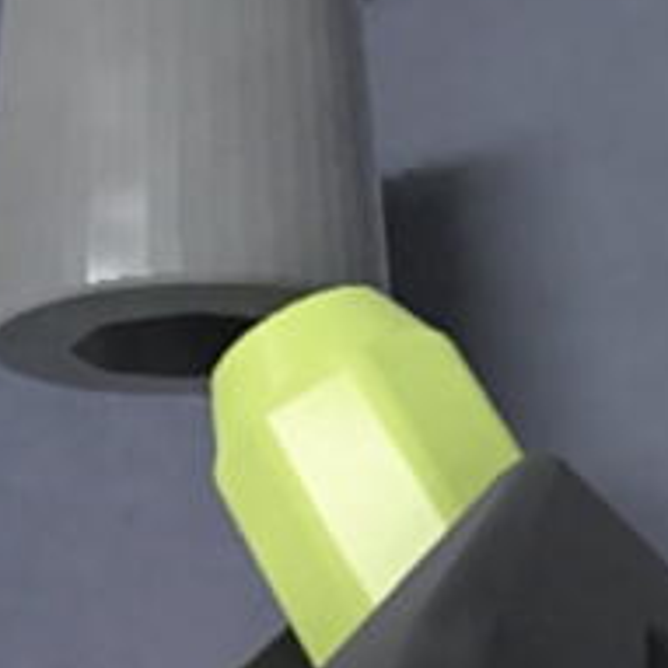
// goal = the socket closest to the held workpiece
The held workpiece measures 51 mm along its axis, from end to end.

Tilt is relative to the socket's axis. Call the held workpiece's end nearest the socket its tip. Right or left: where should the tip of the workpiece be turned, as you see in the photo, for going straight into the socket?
right

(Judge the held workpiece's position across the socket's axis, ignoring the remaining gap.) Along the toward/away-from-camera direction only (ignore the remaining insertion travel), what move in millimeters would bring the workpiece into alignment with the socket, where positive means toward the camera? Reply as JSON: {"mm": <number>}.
{"mm": -14}

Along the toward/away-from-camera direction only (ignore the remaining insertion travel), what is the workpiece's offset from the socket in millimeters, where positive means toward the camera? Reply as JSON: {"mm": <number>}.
{"mm": 14}

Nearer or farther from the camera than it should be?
nearer

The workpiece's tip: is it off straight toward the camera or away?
Away, by 10°.

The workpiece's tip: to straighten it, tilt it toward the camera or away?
Toward, by 10°.

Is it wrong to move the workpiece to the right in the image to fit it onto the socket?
Yes

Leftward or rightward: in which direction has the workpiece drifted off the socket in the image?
Rightward
